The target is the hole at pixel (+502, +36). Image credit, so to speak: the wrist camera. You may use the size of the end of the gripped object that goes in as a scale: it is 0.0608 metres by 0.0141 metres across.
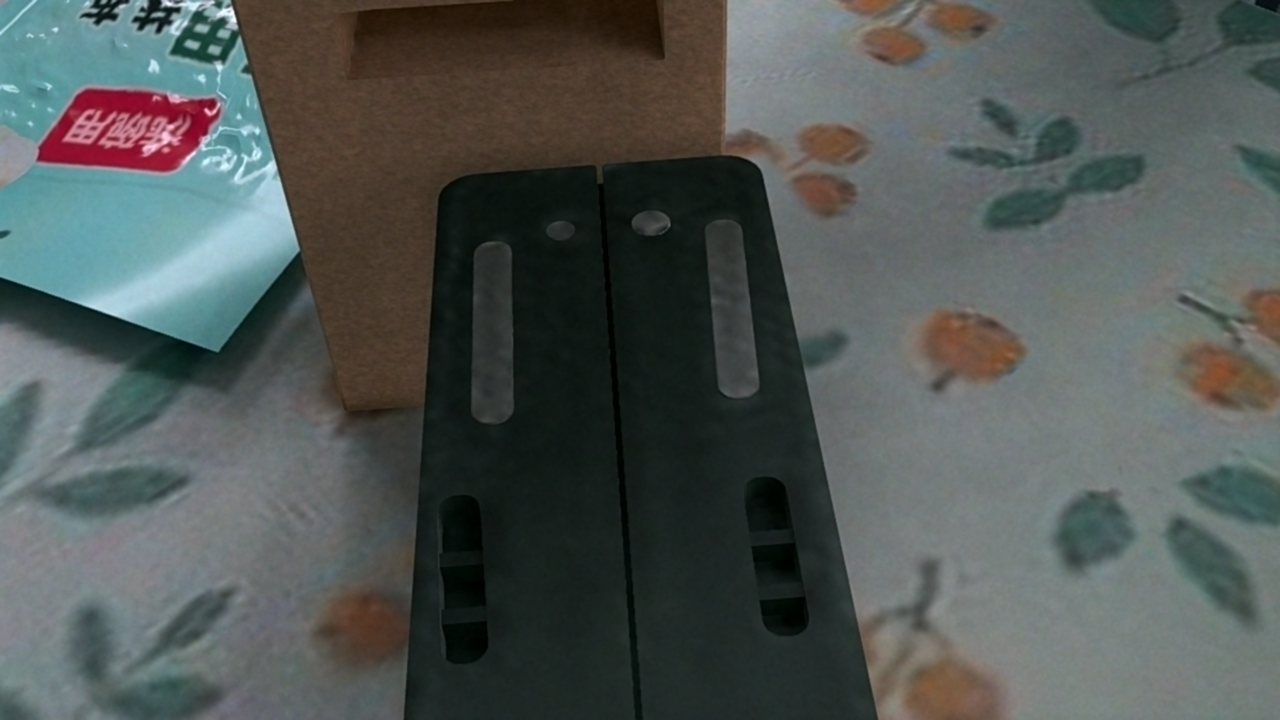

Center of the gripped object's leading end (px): [601, 192]
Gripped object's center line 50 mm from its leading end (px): [614, 377]
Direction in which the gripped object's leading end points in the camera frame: [-0.07, -0.71, 0.70]
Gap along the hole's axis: 17.2 mm
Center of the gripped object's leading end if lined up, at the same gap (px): [501, 87]
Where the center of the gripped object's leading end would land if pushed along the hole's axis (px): [597, 140]
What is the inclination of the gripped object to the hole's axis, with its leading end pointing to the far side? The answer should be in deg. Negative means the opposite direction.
0
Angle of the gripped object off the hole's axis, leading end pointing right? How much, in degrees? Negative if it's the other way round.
0
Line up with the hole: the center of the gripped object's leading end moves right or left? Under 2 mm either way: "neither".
Left
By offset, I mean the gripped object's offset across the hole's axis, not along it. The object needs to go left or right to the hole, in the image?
Left
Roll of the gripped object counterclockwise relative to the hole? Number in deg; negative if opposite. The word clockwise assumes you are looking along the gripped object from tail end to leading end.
1
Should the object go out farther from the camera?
No
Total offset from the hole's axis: 30.2 mm
